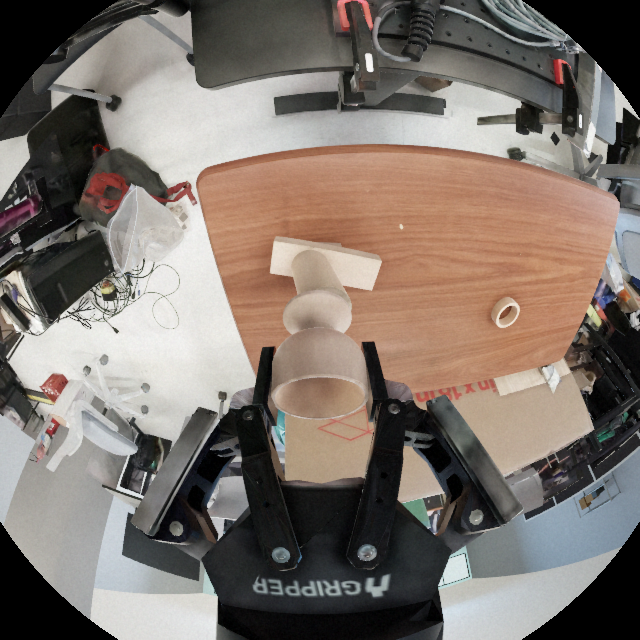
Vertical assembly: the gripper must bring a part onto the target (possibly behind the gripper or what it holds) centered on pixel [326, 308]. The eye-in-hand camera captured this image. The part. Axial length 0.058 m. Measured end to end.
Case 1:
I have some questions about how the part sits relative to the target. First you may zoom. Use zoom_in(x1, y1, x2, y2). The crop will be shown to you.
zoom_in(210, 250, 400, 440)
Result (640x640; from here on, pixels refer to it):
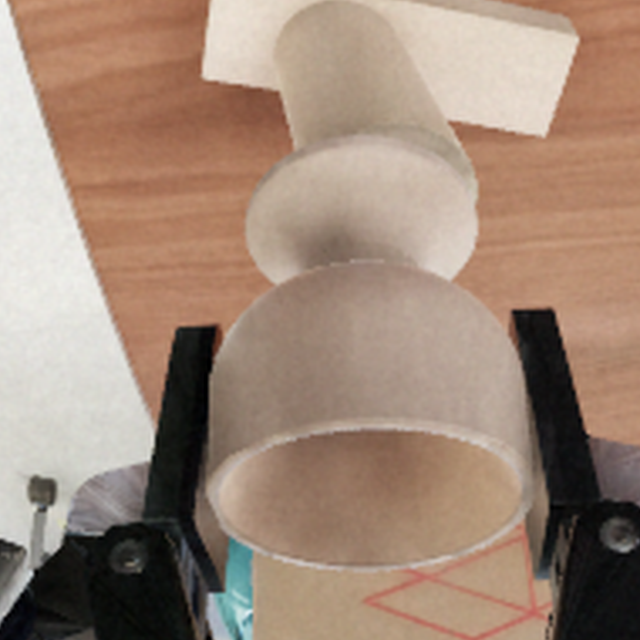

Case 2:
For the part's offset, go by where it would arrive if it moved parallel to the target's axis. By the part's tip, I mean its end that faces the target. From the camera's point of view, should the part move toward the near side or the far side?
Toward the near side.

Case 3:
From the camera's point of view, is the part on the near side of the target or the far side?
The far side.

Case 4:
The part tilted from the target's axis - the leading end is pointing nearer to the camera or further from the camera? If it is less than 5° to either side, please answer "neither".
nearer

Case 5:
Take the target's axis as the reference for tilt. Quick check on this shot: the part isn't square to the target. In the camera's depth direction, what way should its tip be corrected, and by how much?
Away from the camera, 9.0°

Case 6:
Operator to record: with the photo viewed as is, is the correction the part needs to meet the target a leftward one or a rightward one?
Rightward

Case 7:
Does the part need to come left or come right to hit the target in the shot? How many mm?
Right, 6.1 mm
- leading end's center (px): x=361, y=220
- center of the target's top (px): x=393, y=196
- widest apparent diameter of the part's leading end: 226 px
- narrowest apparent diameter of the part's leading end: 162 px
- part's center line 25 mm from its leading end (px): x=364, y=328
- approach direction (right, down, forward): [-0.02, -0.59, 0.81]
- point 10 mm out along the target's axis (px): x=395, y=228
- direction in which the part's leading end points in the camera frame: [-0.03, -0.71, 0.70]
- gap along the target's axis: 5.1 mm
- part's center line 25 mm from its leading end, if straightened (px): x=363, y=311
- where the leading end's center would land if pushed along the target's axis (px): x=360, y=204
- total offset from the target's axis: 6.2 mm
